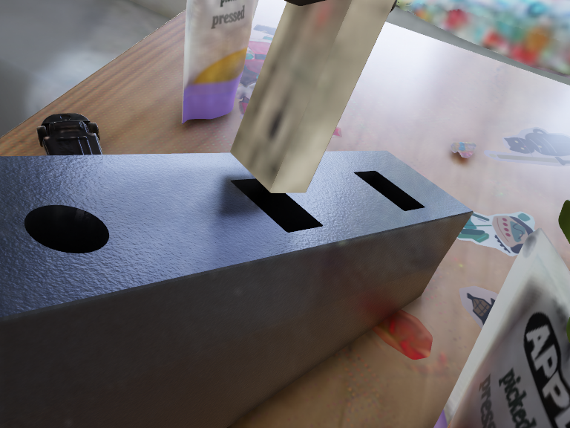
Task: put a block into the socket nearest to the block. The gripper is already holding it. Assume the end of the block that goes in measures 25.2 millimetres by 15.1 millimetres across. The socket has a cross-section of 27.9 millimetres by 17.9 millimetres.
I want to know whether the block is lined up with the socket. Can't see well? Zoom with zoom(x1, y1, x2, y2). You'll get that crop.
zoom(130, 0, 440, 310)
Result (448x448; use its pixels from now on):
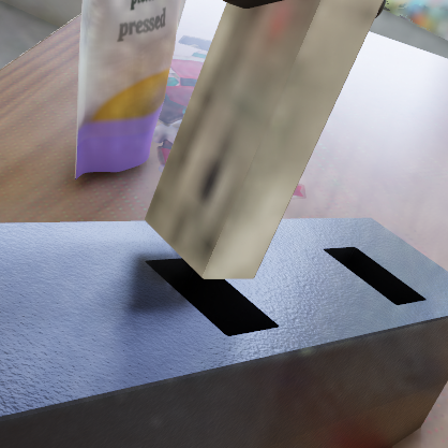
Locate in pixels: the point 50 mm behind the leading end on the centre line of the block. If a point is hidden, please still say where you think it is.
(286, 31)
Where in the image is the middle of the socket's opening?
(212, 293)
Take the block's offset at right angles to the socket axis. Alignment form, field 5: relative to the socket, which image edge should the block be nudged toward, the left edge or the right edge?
Right edge
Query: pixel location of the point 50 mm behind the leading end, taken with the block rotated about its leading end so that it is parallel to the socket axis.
(293, 34)
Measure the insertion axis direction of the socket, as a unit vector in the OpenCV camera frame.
[-0.39, 0.81, 0.44]
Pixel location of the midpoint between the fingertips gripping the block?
(299, 6)
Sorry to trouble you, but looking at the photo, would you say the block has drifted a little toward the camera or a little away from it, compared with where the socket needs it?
away
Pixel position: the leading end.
(197, 250)
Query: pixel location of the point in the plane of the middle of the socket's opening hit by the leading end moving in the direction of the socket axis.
(190, 267)
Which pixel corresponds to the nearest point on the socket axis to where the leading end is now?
(220, 275)
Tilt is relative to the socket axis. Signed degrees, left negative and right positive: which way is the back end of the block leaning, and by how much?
-2°
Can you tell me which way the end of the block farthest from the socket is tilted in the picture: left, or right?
Left
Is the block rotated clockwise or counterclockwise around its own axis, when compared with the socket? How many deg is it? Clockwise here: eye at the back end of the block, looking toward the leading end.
Clockwise, 8°
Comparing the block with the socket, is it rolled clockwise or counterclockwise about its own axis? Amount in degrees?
Clockwise, 8°
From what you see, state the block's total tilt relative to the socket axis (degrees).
2°
